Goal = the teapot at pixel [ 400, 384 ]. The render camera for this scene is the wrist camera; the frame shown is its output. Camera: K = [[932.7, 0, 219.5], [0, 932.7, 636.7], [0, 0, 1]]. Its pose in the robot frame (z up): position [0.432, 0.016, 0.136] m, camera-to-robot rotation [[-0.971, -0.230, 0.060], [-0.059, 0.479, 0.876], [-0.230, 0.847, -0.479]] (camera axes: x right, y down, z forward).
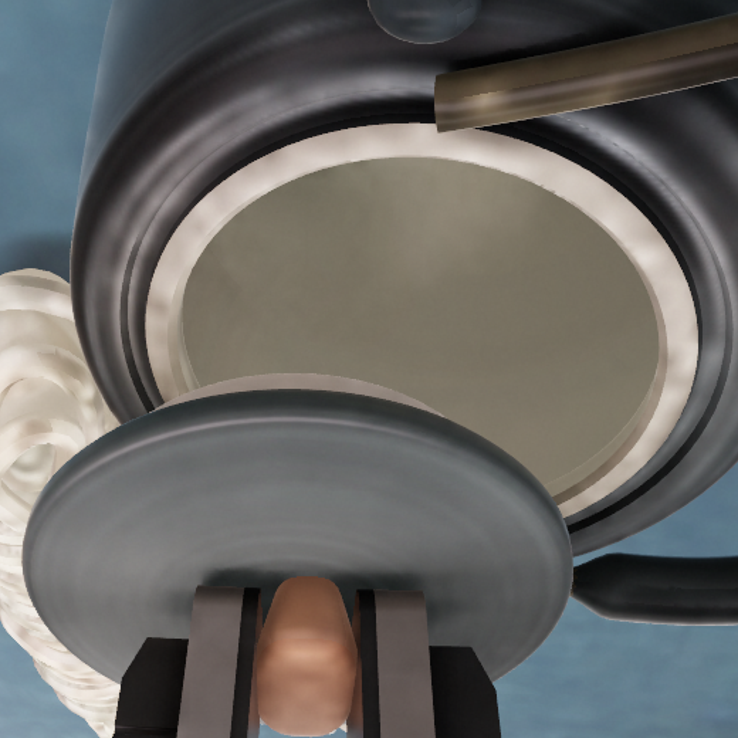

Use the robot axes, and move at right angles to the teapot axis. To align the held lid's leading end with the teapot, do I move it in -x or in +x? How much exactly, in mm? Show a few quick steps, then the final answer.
Move right ≈ 8.8 mm, along [-1.00, -0.03, 0.00]
Move away from the camera ≈ -15.0 mm, along [-0.03, 1.00, 0.00]
x: 8.8 × -1.0 + -15.0 × -0.03 = -8.4 mm
Answer: 8.4 mm -x
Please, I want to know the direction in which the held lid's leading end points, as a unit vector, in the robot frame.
[0.16, 0.05, -0.99]
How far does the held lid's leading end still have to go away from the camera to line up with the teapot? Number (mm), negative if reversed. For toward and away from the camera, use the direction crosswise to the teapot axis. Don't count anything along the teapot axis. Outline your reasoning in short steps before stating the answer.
Leading end at (293, 522), teapot at (400, 384)
Gap along the axis ≈ 10.6 mm
Pushed straight in, it lands at (309, 456)
Its miss has a component of 88.0 px away from the camera
Scale that way ≈ 5.88 px/mm
Offset = 88.0 / 5.88 = 15.0 mm
Answer: -15.0
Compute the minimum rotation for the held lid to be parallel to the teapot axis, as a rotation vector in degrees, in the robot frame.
[-3, 9, 0]
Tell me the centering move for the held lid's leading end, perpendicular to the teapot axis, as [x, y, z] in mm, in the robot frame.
[-8.3, -15.3, 0.0]
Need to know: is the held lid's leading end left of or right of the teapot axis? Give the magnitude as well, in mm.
8.8 mm left
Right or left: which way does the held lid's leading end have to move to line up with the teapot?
Right
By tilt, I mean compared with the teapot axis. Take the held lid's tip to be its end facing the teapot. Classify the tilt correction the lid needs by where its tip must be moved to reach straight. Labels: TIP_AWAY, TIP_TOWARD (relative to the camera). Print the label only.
TIP_TOWARD
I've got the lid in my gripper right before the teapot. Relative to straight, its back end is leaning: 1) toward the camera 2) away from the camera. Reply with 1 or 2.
1
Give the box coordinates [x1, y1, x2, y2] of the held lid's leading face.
[95, 370, 498, 628]
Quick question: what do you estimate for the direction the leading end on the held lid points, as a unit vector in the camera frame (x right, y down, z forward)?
[0.07, -0.85, 0.52]
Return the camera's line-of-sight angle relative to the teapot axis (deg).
44
